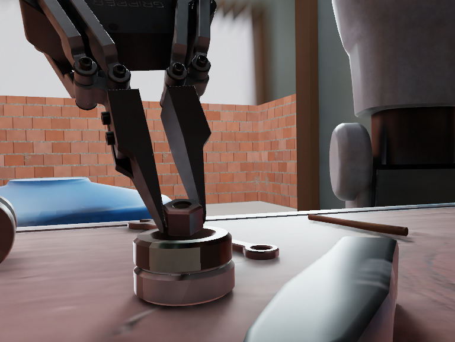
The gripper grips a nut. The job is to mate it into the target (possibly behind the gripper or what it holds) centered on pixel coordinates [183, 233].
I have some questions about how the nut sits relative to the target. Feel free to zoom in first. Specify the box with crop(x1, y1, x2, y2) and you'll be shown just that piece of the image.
crop(120, 160, 250, 290)
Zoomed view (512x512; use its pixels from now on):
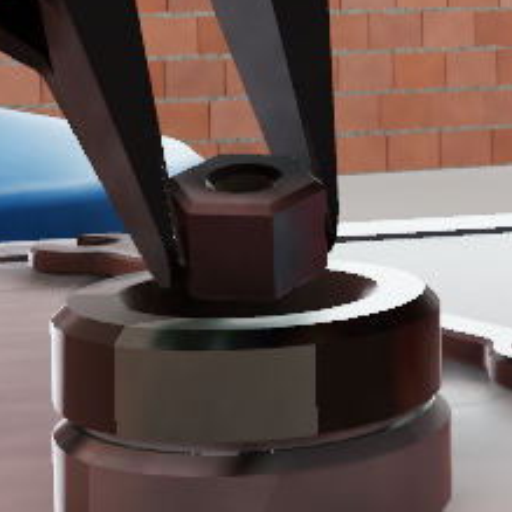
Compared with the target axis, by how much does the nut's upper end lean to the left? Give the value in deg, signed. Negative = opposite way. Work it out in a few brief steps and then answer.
Bottom at x=247, y=271
10 mm back along its center line: x=243, y=177
If it were straight, that would be at x=245, y=170
The difference has a component of 2.0 px to the left
At about 10.31 px/mm, that's 2.0 / 10.31 = 0.2 mm
Its upper end leans asin(0.2 / 10) = 1° that way, so its bottom points to the right
Answer: 1
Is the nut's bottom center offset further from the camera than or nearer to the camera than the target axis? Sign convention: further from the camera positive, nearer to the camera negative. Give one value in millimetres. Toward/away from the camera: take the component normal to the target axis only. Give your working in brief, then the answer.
Bottom at x=247, y=271, target at x=247, y=291
Gap along the axis ≈ 1.9 mm
Pushed straight in, it lands at x=248, y=291
Its miss has a component of 0.1 px further from the camera
Scale that way ≈ 1.92 px/mm
Offset = 0.1 / 1.92 = 0.1 mm
Answer: 0.1
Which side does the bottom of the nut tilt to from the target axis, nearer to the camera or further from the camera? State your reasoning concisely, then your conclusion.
If it were straight, the nut would be seen about 80° from end-on
It's seen about 64° from end-on
Its upper end leans 80 - 64 = 16° nearer to the camera, so its bottom points further from the camera
Answer: Further
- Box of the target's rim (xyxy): [117, 268, 375, 318]
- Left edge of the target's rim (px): x=116, y=296
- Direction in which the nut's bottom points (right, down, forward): [0.00, 0.95, 0.30]
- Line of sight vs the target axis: 79°
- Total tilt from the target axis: 16°
